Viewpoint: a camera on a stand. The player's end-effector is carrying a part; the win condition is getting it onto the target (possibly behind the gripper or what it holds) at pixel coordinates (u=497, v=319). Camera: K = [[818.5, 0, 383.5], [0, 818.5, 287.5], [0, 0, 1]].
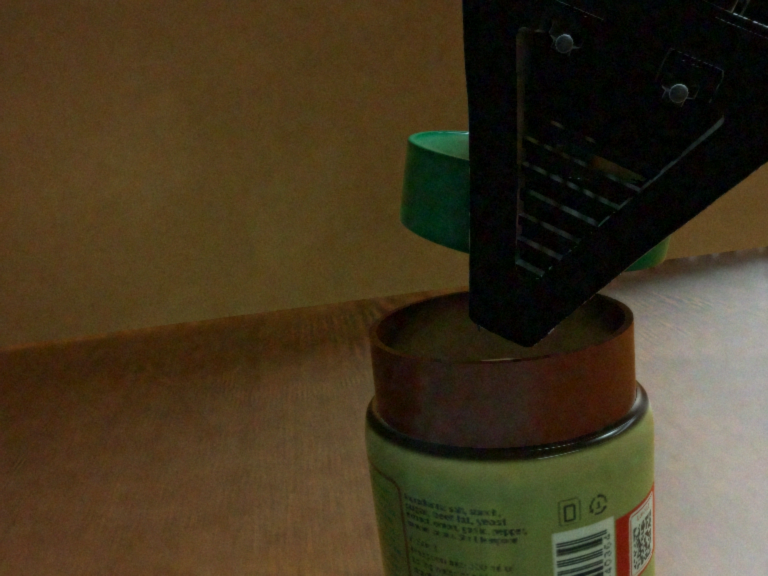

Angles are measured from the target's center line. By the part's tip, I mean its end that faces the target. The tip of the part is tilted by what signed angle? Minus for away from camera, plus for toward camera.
-3°
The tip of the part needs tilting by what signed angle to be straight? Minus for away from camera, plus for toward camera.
+3°
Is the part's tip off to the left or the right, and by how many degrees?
The left, 13°
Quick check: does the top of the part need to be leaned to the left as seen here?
Yes.
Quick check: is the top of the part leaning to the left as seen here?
No.
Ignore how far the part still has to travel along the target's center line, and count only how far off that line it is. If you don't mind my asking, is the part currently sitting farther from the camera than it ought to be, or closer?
farther
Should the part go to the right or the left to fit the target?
It should go to the left.
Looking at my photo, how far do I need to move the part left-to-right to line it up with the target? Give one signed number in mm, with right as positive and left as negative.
-8.9 mm
